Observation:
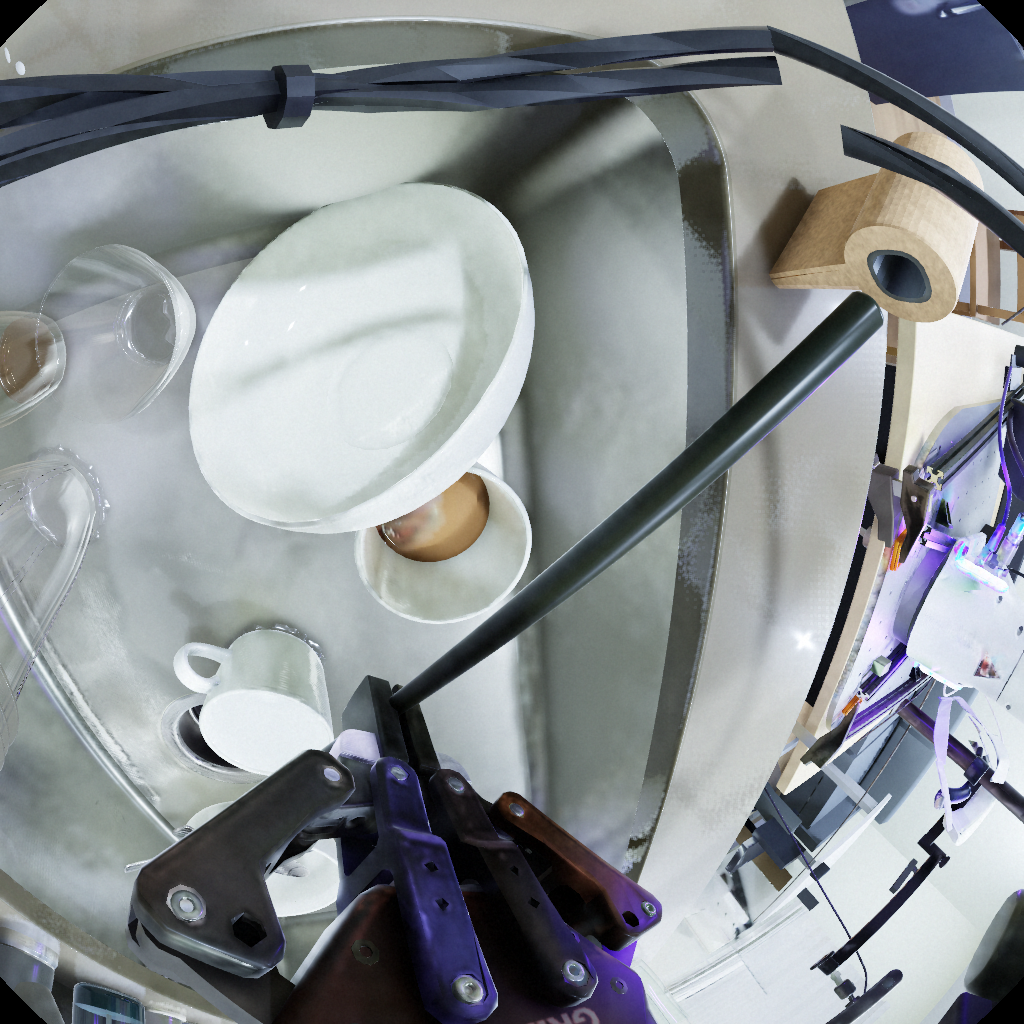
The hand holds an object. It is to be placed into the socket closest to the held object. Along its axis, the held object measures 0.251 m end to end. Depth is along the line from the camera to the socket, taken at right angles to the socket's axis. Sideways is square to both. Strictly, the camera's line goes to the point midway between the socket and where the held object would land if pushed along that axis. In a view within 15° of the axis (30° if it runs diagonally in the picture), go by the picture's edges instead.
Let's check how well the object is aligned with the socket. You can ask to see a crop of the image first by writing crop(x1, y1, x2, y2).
crop(710, 130, 990, 410)
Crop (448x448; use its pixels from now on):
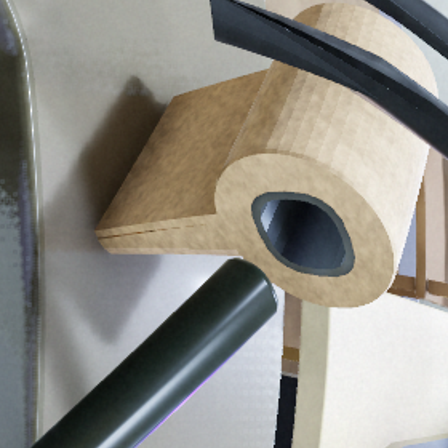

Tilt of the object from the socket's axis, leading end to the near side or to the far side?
near side

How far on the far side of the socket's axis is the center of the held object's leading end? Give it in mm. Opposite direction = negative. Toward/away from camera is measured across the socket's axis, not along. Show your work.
Leading end at x=258, y=279, socket at x=303, y=235
Gap along the axis ≈ 18.2 mm
Pushed straight in, it lands at x=298, y=187
Its miss has a component of 39.3 px to the near side
Scale that way ≈ 4.74 px/mm
Offset = 39.3 / 4.74 = 8.3 mm
Answer: -8.3

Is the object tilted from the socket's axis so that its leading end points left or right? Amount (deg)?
right, 17°
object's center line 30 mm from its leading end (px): x=94, y=436
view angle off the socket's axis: 47°
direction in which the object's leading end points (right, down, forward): [0.66, -0.62, -0.43]
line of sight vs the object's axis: 67°
